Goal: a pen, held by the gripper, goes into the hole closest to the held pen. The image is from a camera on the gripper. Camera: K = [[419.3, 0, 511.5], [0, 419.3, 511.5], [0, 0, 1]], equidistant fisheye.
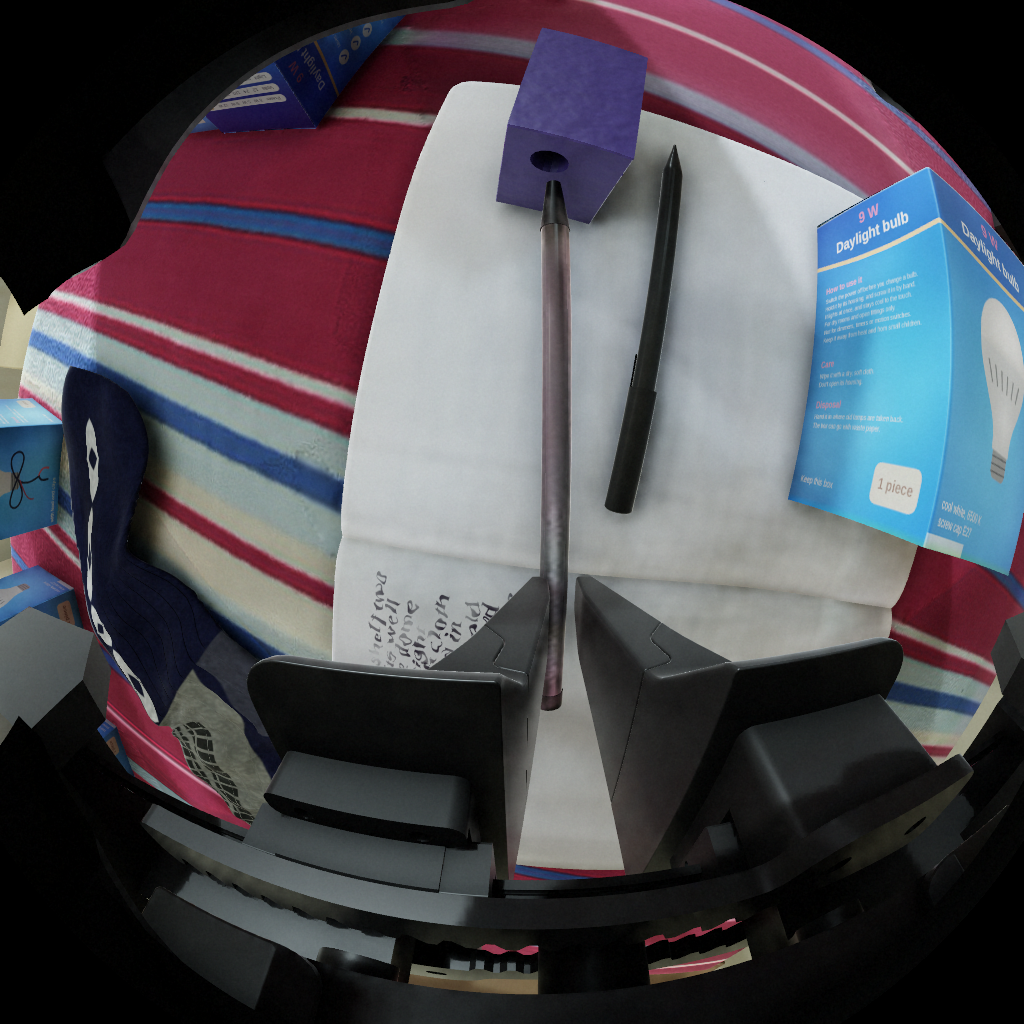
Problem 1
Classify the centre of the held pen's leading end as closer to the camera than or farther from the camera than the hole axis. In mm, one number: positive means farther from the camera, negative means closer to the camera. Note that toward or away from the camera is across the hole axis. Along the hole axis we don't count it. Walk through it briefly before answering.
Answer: Leading end at (553, 181), hole at (549, 161)
Gap along the axis ≈ 3.0 mm
Pushed straight in, it lands at (555, 173)
Its miss has a component of 10.1 px farther from the camera
Scale that way ≈ 1.95 px/mm
Offset = 10.1 / 1.95 = 5.2 mm
=> 5.2
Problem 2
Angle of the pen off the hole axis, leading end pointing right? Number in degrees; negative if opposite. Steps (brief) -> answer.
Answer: Leading end at (553, 181)
50 mm back along its center line: (556, 344)
If it were straight, that would be at (517, 341)
The difference has a component of 39.2 px right
At about 4.01 px/mm, that's 39.2 / 4.01 = 9.8 mm
Its tail end leans asin(9.8 / 50) = 11° that way, so its leading end points left
=> -11
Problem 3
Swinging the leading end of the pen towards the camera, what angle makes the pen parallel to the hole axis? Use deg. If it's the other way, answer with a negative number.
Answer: 3
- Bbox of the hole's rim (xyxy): [529, 150, 569, 172]
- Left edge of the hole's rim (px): (529, 157)
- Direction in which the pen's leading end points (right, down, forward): [0.01, -0.99, -0.16]
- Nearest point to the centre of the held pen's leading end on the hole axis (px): (547, 169)
